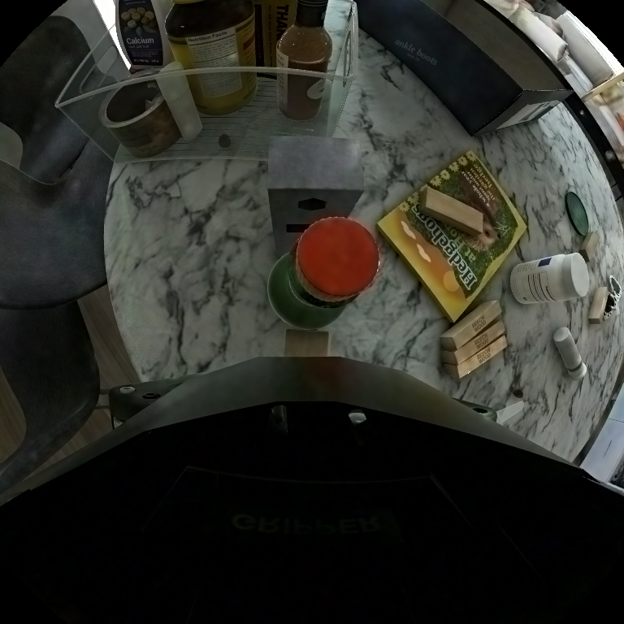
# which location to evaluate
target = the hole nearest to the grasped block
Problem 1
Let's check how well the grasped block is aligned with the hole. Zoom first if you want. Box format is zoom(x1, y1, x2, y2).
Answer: zoom(210, 190, 400, 380)
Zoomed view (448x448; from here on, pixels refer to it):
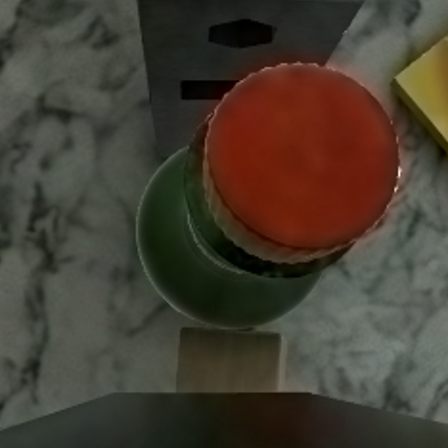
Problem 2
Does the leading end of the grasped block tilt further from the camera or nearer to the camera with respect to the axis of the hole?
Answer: Further
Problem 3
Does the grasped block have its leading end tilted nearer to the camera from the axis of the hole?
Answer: No
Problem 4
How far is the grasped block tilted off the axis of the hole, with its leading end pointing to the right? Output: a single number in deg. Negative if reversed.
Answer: +6
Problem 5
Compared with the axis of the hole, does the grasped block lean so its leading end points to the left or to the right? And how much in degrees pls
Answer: 6 degrees right
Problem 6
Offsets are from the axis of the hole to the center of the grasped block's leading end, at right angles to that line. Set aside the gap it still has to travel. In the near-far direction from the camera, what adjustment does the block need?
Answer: Move it farther from the camera.
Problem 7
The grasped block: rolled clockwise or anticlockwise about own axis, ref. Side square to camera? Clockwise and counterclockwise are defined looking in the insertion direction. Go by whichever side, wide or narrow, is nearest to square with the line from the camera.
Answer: Anticlockwise
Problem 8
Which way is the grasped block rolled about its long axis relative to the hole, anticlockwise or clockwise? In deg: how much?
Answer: 15 degrees anticlockwise
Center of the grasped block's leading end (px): (235, 333)
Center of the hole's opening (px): (228, 90)
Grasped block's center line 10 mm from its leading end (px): (232, 372)
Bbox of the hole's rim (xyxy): [180, 80, 280, 100]
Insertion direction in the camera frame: [-0.03, -1.00, 0.03]
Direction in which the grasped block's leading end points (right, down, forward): [0.08, -0.98, 0.21]
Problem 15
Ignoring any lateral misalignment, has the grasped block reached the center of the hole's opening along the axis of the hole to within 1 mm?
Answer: No
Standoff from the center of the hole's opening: 6.5 cm
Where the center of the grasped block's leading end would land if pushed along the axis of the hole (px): (229, 85)
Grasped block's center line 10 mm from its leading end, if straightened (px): (236, 372)
